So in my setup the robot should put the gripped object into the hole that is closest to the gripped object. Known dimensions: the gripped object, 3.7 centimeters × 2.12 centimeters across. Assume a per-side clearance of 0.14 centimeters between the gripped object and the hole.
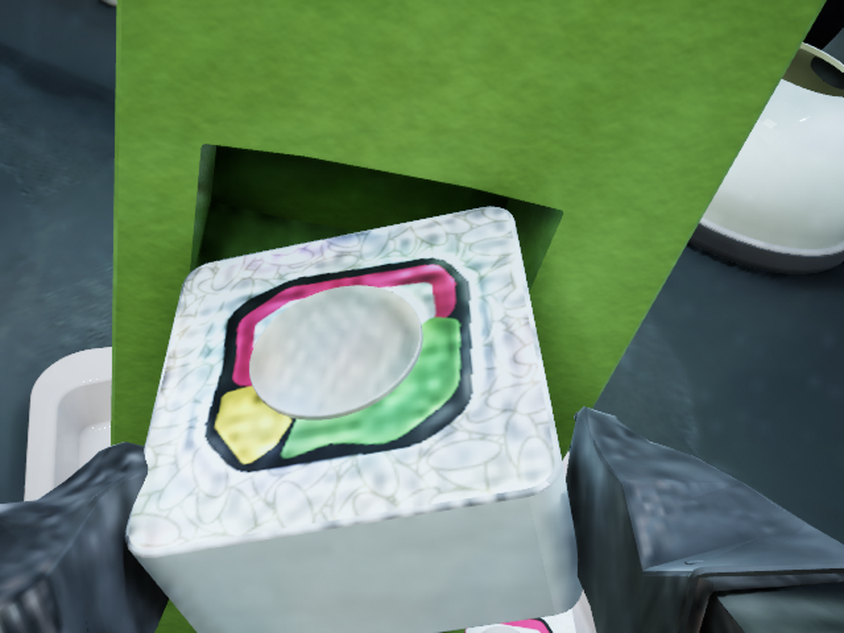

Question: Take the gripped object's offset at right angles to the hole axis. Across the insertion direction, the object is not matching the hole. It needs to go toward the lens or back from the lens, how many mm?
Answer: Toward the lens, 5 mm.
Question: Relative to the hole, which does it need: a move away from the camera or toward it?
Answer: toward
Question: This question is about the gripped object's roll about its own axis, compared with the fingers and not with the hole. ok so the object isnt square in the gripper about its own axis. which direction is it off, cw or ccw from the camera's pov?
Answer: ccw
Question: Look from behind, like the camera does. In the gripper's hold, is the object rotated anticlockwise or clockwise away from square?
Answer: It's rotated anticlockwise by 11 degrees.
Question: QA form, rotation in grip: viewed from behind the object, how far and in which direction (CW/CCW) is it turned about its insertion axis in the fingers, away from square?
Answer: 11° CCW
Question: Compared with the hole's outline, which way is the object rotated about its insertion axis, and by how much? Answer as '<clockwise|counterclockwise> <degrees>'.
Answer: counterclockwise 26
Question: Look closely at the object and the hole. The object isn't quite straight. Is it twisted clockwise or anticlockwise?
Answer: anticlockwise
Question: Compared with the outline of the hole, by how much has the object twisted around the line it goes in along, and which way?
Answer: Anticlockwise, 26°.
